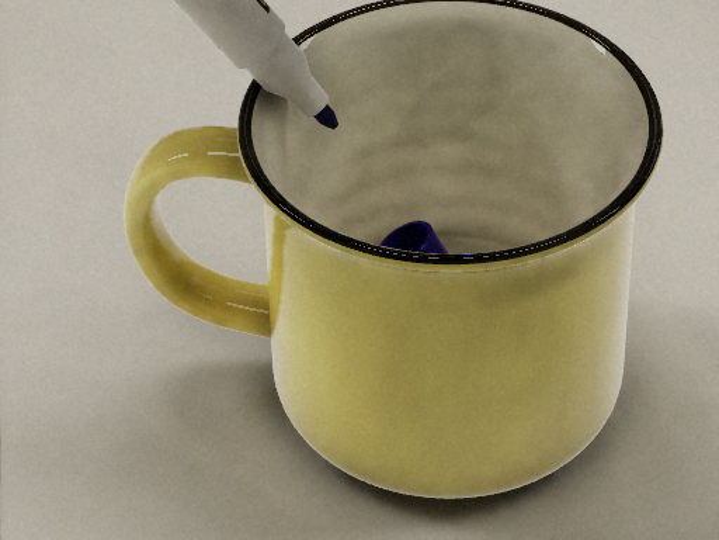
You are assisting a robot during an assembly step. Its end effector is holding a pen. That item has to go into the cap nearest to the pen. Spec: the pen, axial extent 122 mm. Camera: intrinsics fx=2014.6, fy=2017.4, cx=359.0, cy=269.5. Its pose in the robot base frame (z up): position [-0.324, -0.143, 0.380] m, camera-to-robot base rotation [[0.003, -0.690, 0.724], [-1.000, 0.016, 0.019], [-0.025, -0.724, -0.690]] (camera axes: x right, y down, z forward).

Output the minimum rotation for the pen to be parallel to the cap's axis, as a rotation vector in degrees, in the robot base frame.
[8, 1, -2]

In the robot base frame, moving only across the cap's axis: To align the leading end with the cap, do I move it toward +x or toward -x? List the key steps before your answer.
Move to the right ≈ -1.7 mm, along [0.36, -0.84, 0.40]
Move away from the viewer ≈ -2.8 mm, along [0.92, 0.27, -0.28]
x: -1.7 × 0.36 + -2.8 × 0.92 = -3.2 mm
Final answer: -x

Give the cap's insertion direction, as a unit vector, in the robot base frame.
[-0.13, -0.47, -0.87]

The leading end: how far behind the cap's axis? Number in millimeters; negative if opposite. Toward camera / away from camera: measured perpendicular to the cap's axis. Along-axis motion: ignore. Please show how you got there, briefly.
Leading end at (336, 127), cap at (403, 242)
Gap along the axis ≈ 34.6 mm
Pushed straight in, it lands at (406, 233)
Its miss has a component of 5.7 px away from the viewer
Scale that way ≈ 2.05 px/mm
Offset = 5.7 / 2.05 = 2.8 mm
Final answer: +2.8

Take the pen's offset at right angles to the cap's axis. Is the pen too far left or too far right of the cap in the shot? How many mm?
Right, 1.7 mm

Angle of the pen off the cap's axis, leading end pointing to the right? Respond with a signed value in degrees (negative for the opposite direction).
+8
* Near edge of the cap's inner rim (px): (411, 253)
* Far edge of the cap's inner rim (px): (396, 230)
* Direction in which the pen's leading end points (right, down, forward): [0.61, 0.63, 0.47]
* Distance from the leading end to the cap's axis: 3.3 mm
